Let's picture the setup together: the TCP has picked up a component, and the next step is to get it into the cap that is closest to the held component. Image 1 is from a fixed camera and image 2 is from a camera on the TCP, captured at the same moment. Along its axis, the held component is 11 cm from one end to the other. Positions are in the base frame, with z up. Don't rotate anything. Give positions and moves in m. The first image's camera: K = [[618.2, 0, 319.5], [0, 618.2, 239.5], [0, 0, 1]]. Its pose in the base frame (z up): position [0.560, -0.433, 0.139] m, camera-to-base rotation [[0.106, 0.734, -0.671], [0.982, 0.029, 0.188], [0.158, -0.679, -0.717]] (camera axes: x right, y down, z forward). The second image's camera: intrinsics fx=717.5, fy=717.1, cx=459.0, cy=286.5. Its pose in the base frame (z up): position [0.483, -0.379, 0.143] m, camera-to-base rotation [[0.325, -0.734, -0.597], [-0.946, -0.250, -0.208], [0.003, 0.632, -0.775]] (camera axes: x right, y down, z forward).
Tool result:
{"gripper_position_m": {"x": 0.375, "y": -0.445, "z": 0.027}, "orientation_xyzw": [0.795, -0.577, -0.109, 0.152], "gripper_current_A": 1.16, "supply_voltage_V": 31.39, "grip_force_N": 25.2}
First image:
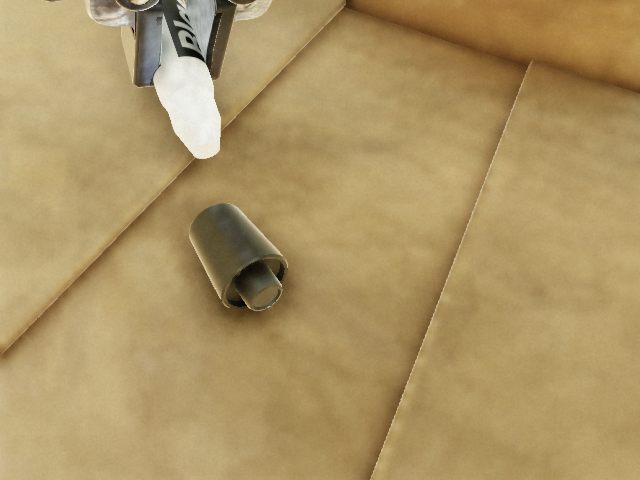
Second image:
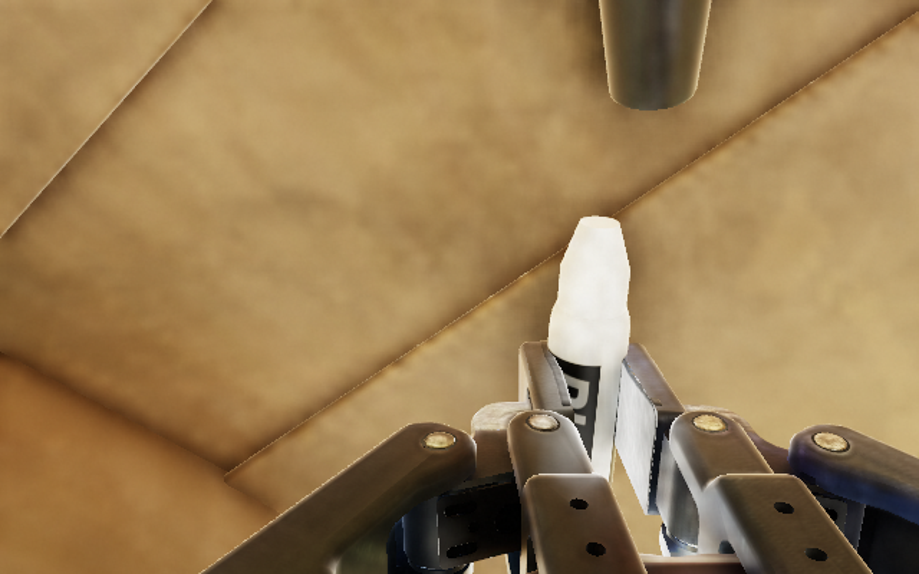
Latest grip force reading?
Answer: 25.2 N
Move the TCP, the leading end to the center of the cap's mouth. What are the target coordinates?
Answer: {"x": 0.403, "y": -0.442, "z": 0.025}
